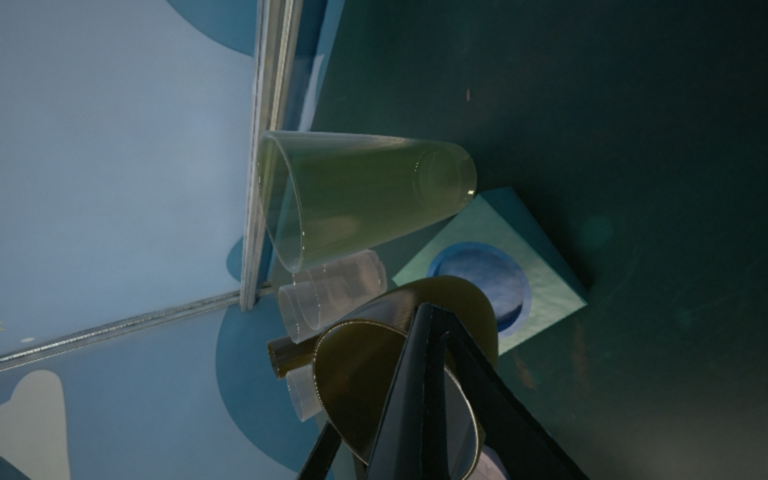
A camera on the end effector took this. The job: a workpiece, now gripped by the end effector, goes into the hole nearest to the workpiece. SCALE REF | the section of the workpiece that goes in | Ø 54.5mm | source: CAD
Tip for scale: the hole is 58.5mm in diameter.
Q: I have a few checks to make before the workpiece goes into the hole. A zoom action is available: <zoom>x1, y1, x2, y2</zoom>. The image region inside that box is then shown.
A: <zoom>350, 230, 600, 480</zoom>
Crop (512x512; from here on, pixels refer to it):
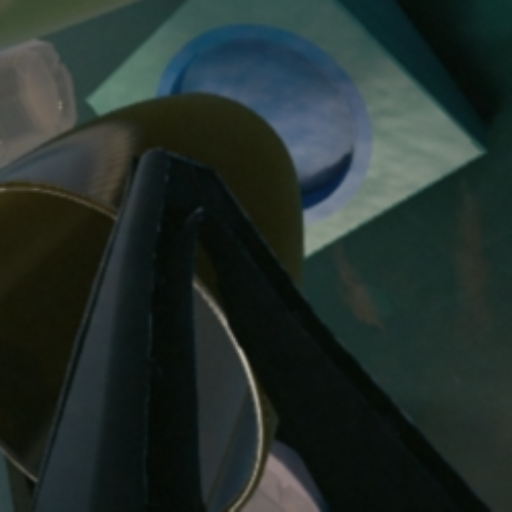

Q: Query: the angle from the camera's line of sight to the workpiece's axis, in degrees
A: 33°

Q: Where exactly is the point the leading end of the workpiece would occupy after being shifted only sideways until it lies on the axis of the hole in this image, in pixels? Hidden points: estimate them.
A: (227, 164)

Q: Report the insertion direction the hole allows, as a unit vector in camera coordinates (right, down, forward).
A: [0.51, -0.23, 0.83]

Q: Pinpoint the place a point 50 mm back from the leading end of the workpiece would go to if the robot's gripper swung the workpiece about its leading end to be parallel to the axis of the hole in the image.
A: (137, 265)

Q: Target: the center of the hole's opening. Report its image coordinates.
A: (254, 128)

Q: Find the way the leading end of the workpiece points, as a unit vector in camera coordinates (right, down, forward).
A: [0.51, -0.26, 0.82]

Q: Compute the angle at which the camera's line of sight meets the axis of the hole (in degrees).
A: 27°

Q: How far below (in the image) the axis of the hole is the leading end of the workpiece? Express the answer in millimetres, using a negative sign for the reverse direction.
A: 3.1

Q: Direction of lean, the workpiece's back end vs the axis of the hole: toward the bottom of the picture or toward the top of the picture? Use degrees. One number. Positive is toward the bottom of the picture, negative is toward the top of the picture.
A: 1

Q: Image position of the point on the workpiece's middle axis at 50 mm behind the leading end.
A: (137, 270)

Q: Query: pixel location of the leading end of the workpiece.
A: (211, 170)

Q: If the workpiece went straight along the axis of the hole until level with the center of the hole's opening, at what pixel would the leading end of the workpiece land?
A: (239, 134)

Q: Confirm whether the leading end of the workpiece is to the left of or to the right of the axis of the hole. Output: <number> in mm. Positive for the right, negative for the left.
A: -4.5
